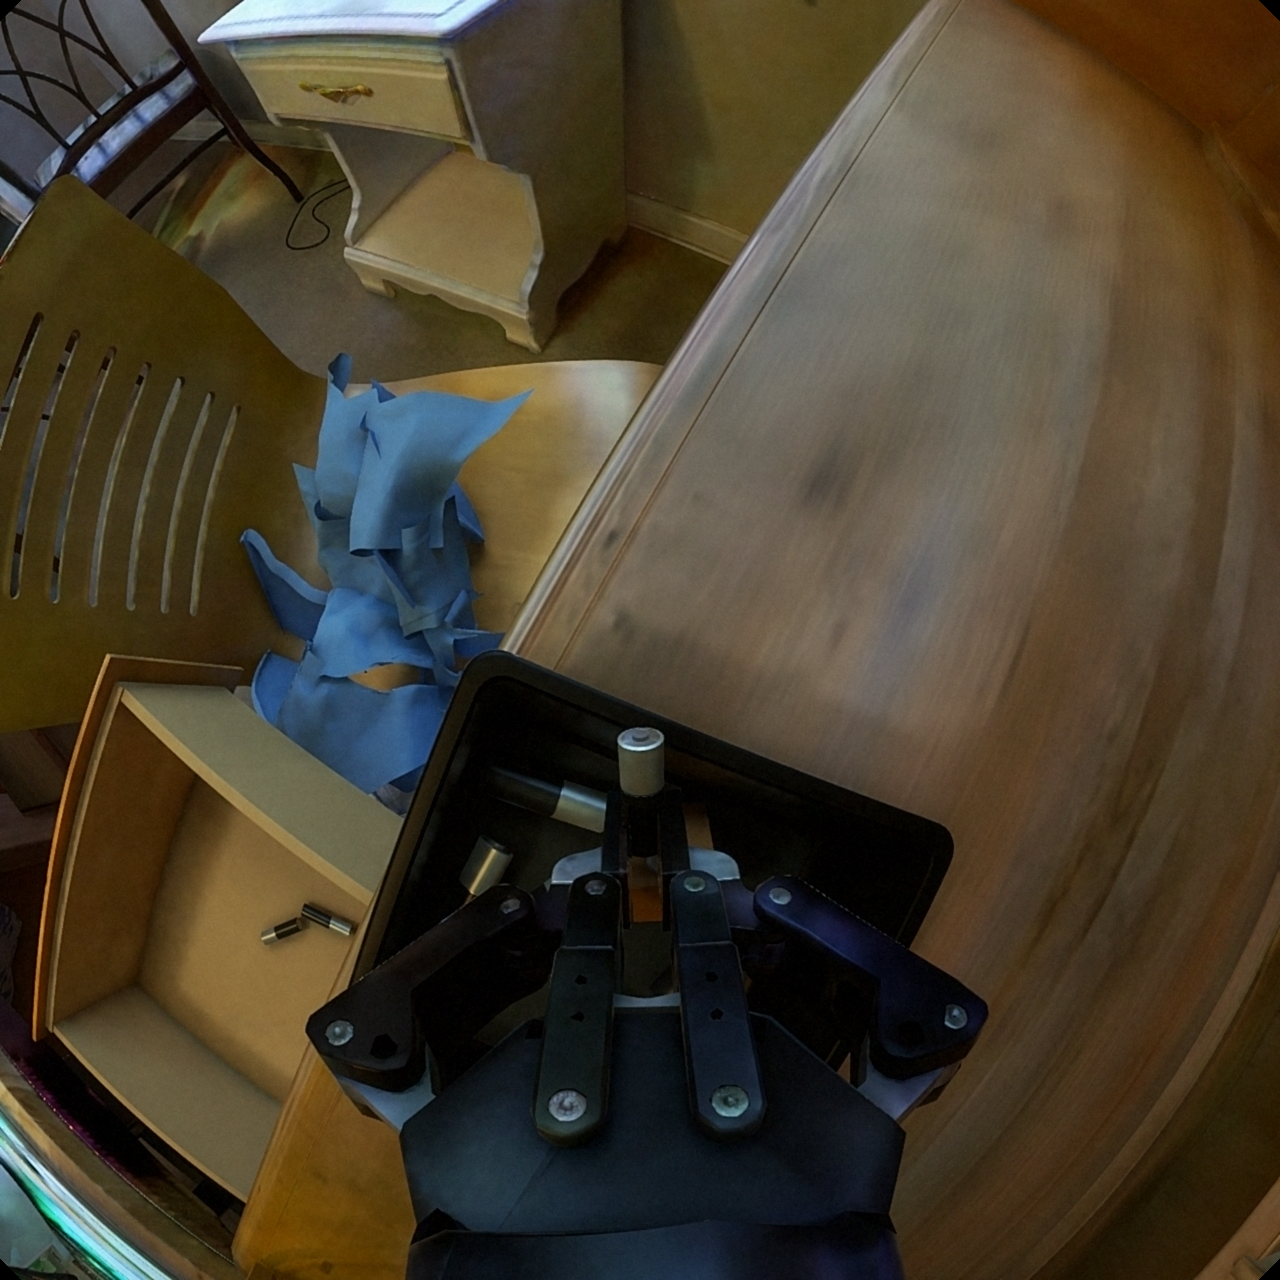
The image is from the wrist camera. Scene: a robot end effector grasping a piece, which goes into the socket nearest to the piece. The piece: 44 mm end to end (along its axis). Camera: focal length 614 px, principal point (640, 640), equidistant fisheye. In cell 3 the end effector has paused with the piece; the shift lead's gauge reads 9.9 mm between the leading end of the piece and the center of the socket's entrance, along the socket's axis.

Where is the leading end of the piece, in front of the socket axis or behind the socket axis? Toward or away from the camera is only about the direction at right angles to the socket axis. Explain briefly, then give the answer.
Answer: Leading end at (644, 847), socket at (671, 860)
Gap along the axis ≈ 9.9 mm
Pushed straight in, it lands at (645, 867)
Its miss has a component of 6.8 px toward the viewer
Scale that way ≈ 2.42 px/mm
Offset = 6.8 / 2.42 = 2.8 mm
=> in front
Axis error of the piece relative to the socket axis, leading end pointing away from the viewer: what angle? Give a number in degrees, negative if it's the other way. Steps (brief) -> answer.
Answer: Leading end at (644, 847)
30 mm back along its center line: (641, 774)
If it were straight, that would be at (642, 774)
The difference has a component of 0.8 px away from the viewer
At about 2.49 px/mm, that's 0.8 / 2.49 = 0.3 mm
Its back end leans asin(0.3 / 30) = 1° that way, so its leading end points toward the viewer
=> -1
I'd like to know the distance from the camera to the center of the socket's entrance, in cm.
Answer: 19.7 cm
